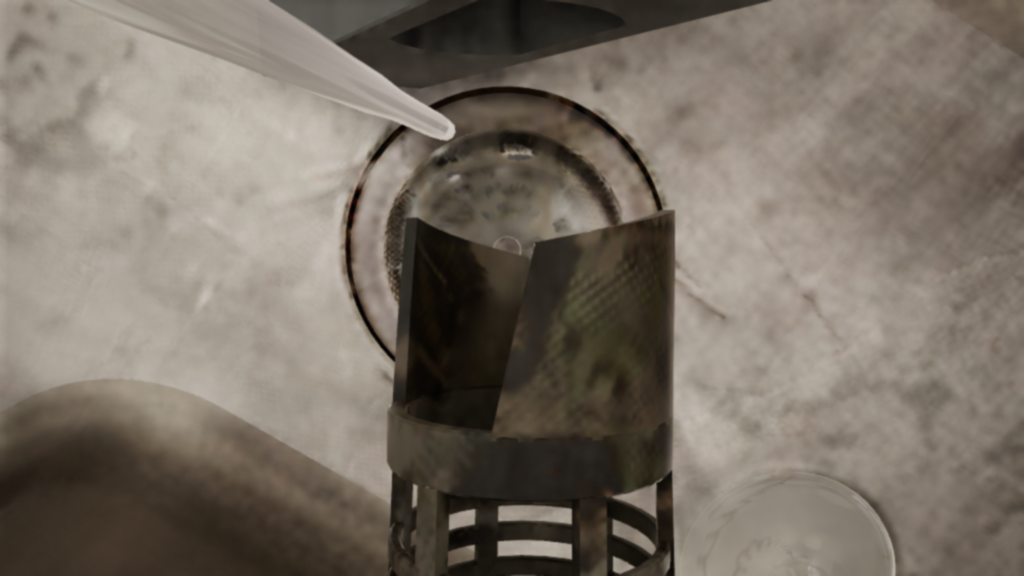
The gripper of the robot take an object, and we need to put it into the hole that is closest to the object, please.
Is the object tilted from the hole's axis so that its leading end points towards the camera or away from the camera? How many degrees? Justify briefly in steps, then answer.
Leading end at [531, 213]
50 mm back along its center line: [529, 481]
If it were straight, that would be at [534, 466]
The difference has a component of 17.8 px towards the camera
At about 2.28 px/mm, that's 17.8 / 2.28 = 7.8 mm
Its tail end leans asin(7.8 / 50) = 9° that way, so its leading end points away from the camera
=> 9° away

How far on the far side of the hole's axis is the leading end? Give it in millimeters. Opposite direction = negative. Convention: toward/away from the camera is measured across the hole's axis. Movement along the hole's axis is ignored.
-28.6

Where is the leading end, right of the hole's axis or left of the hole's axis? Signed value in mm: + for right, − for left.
5.1

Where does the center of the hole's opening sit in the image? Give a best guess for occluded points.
[503, 32]

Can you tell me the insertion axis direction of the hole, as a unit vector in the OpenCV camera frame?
[-0.02, -0.99, -0.16]

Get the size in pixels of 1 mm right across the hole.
4.5

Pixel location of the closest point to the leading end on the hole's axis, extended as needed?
[506, 208]
